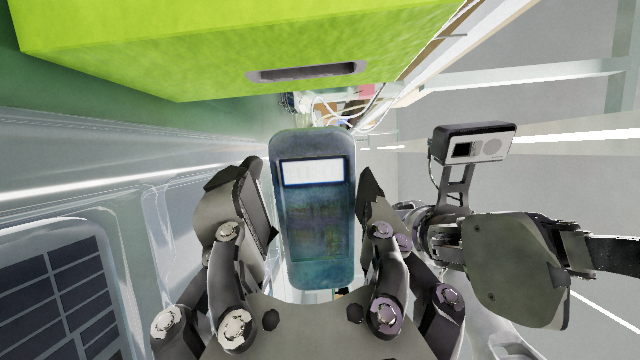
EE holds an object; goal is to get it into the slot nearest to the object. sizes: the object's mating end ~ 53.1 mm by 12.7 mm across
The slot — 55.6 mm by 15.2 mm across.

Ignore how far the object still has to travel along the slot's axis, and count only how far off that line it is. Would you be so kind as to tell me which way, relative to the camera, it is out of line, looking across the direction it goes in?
Away from the camera
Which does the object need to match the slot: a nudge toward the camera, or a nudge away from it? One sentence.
It needs a nudge toward the camera.
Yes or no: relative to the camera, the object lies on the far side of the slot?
Yes
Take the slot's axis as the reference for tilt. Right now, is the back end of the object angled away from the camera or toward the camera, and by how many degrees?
Away from the camera, 14 degrees
